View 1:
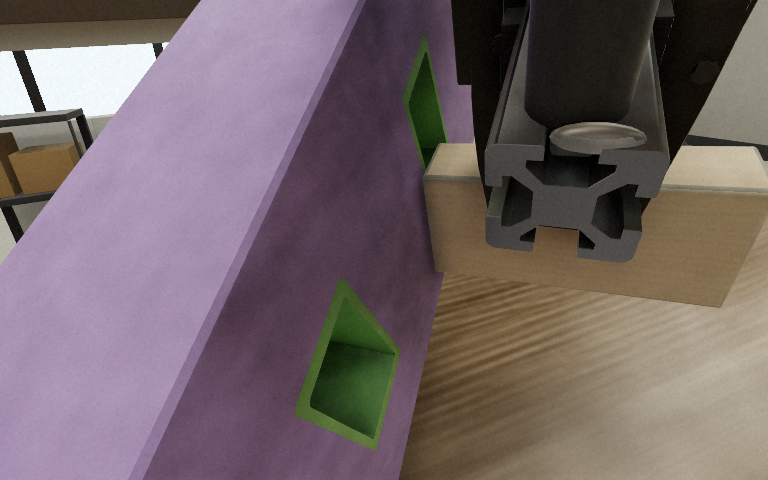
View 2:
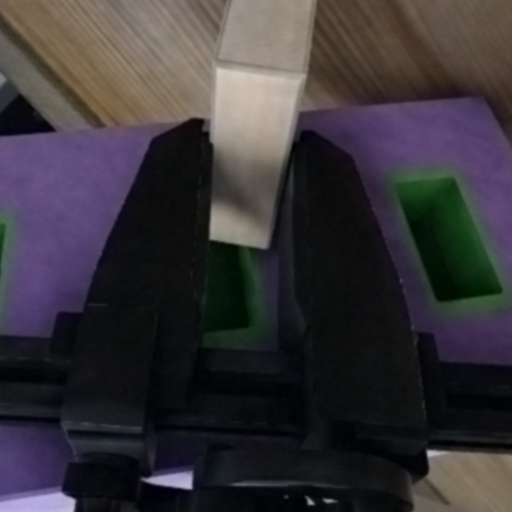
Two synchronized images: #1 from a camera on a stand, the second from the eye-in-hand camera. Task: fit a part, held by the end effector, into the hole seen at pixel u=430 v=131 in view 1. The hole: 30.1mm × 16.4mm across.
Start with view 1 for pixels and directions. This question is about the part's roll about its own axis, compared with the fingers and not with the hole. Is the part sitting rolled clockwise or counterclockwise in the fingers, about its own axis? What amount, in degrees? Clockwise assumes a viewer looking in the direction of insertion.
clockwise, 7°
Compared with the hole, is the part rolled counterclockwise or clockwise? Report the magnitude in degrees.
clockwise, 17°
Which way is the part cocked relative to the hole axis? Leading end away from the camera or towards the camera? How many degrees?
0°
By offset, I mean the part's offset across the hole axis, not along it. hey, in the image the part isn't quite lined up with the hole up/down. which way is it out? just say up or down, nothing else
down
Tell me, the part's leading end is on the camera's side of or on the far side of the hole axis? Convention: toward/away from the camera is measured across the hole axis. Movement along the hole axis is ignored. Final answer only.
far side
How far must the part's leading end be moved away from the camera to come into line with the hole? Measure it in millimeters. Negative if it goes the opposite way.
-6.9
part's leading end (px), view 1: (436, 209)
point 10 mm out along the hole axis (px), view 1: (475, 130)
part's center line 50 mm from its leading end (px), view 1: (674, 225)
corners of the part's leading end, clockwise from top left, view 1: (438, 141), (448, 233), (434, 271), (420, 176)
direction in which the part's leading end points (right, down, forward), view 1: [-0.93, -0.10, 0.37]
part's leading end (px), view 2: (246, 191)
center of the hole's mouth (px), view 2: (215, 261)
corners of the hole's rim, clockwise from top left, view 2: (174, 205), (241, 198), (262, 325), (184, 335)
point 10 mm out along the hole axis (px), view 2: (216, 241)
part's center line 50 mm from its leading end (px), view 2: (264, 51)
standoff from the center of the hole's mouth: 0.4 mm
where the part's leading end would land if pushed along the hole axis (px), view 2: (246, 192)
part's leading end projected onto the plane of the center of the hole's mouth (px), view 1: (434, 209)
